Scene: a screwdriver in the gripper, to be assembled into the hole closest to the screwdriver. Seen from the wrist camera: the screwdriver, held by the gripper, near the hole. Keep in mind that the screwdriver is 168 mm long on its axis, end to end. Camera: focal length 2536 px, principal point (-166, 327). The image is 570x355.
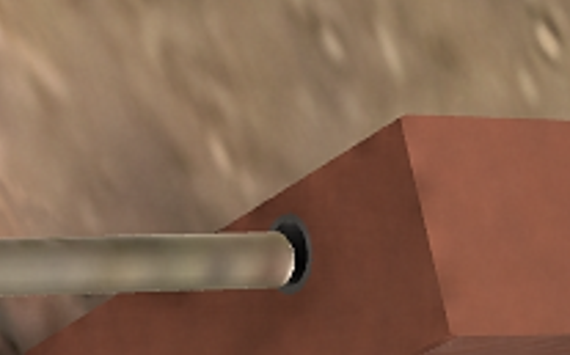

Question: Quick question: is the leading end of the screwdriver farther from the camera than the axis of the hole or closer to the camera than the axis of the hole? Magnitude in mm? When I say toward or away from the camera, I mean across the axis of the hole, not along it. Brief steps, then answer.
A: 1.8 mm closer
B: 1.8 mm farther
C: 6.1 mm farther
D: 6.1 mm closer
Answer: Leading end at (283, 260), hole at (288, 253)
Gap along the axis ≈ 5.3 mm
Pushed straight in, it lands at (325, 260)
Its miss has a component of 37.3 px closer to the camera
Scale that way ≈ 6.09 px/mm
Offset = 37.3 / 6.09 = 6.1 mm
=> D

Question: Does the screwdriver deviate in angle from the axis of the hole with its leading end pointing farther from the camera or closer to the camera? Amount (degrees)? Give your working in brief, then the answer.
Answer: If it were straight, the screwdriver would be seen about 53° from end-on
It's seen about 57° from end-on
Its back end leans 57 - 53 = 4° farther from the camera, so its leading end points closer to the camera
=> 4° closer

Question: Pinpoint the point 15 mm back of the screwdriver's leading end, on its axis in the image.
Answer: (153, 260)

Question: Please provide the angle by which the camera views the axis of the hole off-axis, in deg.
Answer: 53

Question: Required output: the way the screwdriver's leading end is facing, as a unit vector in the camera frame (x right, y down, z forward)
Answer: [0.92, -0.01, 0.39]

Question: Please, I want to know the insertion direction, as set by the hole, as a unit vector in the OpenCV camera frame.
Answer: [0.89, -0.01, 0.46]

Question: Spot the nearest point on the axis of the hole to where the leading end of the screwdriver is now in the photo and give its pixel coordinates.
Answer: (246, 253)

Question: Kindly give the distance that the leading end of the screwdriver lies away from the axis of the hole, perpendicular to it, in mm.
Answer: 6.2
